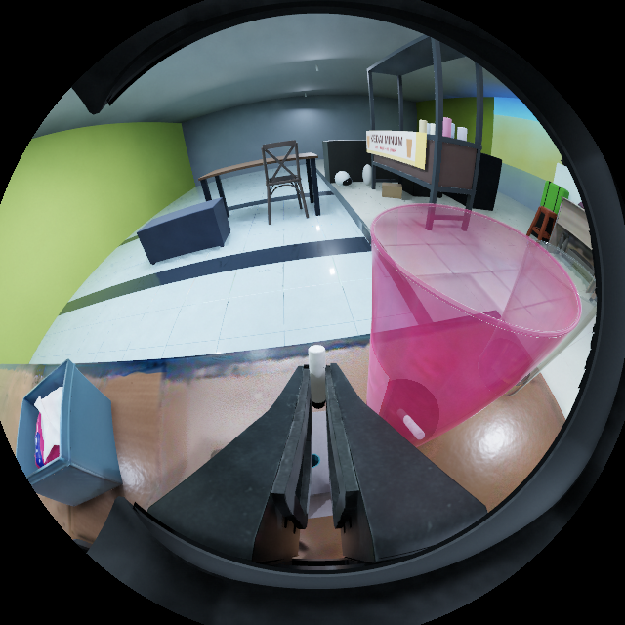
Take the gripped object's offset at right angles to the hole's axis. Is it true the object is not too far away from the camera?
No
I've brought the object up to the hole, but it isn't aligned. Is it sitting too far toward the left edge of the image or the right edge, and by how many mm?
The right edge, 4.4 mm
